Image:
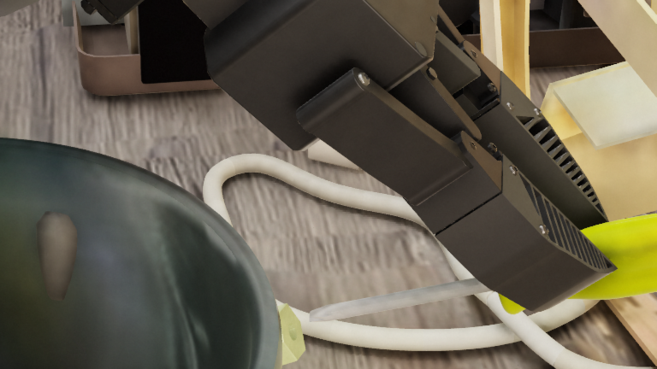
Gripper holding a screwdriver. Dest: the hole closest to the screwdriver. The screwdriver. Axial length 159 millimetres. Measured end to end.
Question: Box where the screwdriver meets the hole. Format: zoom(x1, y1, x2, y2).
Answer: zoom(250, 229, 390, 369)
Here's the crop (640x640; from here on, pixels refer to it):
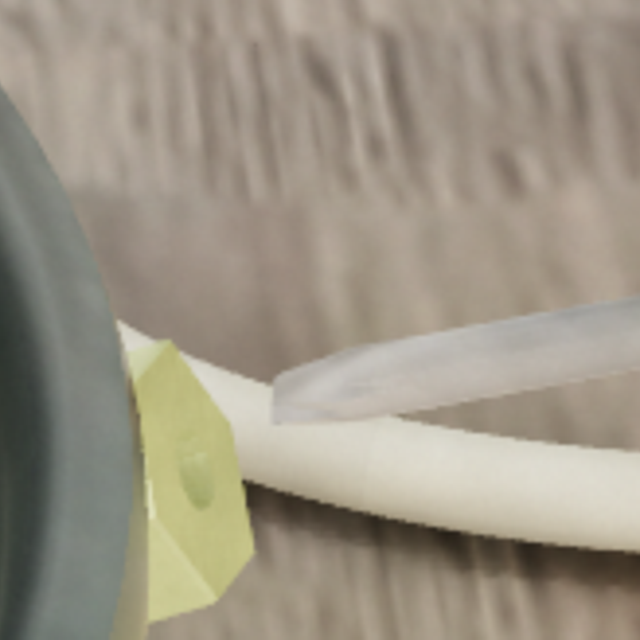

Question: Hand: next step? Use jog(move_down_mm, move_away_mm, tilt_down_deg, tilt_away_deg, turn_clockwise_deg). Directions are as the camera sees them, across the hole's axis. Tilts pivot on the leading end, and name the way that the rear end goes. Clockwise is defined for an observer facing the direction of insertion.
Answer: jog(3.5, 0.4, -6, -5, 0)
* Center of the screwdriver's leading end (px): (273, 400)
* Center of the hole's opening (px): (194, 469)
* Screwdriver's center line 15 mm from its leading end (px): (452, 366)
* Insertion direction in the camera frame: [-0.90, 0.30, 0.32]
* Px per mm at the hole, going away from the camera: 4.7
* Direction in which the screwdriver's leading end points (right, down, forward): [-0.95, 0.20, 0.25]
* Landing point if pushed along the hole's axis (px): (179, 428)
